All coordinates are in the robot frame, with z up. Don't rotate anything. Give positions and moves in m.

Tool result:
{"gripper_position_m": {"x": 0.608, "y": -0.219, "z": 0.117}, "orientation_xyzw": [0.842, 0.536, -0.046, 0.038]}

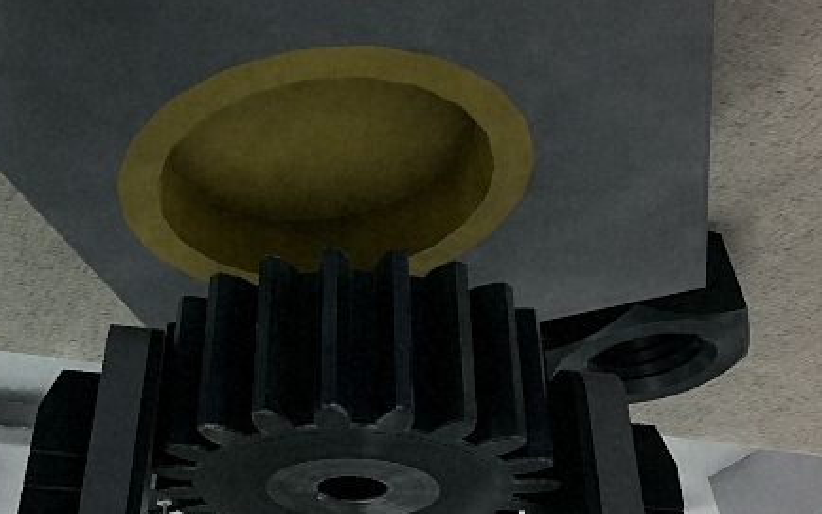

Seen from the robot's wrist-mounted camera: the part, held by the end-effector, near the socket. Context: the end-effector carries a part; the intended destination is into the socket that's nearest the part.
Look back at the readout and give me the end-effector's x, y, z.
{"x": 0.608, "y": -0.219, "z": 0.117}
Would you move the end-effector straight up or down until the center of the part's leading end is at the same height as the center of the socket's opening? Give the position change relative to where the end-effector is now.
{"x": 0.000, "y": 0.000, "z": -0.028}
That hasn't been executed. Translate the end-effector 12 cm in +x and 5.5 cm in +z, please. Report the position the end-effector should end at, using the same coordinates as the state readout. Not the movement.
{"x": 0.728, "y": -0.219, "z": 0.172}
